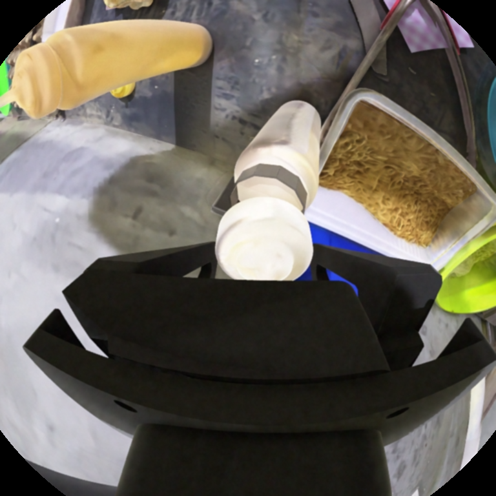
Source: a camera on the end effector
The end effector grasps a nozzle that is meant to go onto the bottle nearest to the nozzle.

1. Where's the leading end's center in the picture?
(264, 236)

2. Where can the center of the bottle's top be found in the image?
(265, 208)

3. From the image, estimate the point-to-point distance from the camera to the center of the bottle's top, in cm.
13.4 cm

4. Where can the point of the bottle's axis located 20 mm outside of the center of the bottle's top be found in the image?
(257, 230)

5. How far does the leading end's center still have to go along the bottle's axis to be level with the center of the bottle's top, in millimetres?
19 mm

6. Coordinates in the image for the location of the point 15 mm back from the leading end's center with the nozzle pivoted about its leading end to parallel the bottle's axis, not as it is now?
(257, 256)

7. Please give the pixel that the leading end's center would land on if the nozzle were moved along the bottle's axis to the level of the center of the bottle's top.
(271, 215)

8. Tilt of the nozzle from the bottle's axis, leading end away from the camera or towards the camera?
away

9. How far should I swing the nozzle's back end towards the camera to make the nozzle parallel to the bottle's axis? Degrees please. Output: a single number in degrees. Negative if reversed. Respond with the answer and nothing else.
-7

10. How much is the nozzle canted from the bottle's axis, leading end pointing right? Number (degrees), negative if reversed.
-13

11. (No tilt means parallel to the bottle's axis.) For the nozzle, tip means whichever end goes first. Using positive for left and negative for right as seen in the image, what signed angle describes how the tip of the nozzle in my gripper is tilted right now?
13°

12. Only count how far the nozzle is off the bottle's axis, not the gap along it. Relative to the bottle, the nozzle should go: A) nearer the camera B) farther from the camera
A

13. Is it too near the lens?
No

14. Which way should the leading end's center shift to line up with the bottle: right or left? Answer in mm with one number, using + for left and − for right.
+5

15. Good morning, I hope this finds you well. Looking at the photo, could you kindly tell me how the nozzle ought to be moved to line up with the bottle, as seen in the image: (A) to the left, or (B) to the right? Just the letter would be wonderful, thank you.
A
